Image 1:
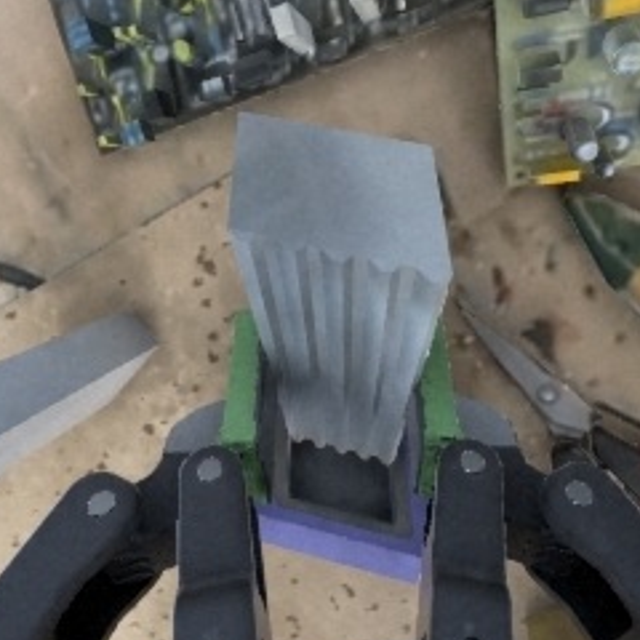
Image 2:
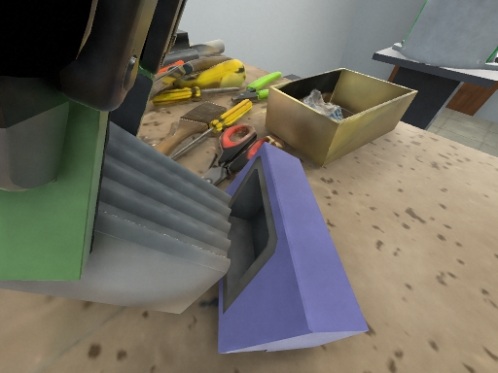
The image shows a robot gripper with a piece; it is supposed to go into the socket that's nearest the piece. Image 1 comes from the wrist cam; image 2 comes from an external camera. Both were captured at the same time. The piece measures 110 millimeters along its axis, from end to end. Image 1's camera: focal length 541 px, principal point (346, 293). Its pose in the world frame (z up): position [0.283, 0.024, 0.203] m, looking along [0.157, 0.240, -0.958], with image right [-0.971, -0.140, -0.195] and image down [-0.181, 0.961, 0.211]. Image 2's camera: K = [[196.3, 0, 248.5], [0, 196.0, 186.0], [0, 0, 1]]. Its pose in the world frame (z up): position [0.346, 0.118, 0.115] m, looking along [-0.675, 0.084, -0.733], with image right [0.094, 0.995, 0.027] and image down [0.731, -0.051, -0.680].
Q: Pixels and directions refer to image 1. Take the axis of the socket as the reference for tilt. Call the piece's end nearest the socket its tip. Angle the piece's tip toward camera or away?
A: toward

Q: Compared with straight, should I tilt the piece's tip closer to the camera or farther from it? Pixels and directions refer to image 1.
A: Closer to the camera.

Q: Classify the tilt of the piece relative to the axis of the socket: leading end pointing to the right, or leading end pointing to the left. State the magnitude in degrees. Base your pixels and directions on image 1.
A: right, 1 degree

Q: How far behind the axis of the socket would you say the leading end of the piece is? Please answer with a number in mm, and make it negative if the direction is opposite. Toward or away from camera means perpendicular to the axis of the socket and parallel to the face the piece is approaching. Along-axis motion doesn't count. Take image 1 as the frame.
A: 15.9

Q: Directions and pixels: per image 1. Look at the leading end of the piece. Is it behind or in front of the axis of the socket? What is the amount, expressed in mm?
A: behind, 15.9 mm
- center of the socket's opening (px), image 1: (338, 466)
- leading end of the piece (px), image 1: (339, 410)
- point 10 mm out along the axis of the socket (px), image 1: (339, 450)
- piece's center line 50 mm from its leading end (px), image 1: (337, 346)
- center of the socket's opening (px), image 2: (243, 225)
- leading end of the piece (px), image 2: (208, 247)
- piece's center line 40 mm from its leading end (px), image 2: (104, 207)
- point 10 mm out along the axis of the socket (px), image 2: (221, 219)
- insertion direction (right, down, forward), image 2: [0.83, 0.31, 0.45]
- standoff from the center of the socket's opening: 8.1 mm
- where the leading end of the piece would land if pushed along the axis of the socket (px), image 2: (225, 250)
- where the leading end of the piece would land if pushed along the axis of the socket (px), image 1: (339, 423)

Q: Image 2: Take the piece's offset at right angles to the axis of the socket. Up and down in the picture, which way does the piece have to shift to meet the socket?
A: Up

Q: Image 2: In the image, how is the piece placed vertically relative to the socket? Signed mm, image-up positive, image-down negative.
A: -11.5 mm
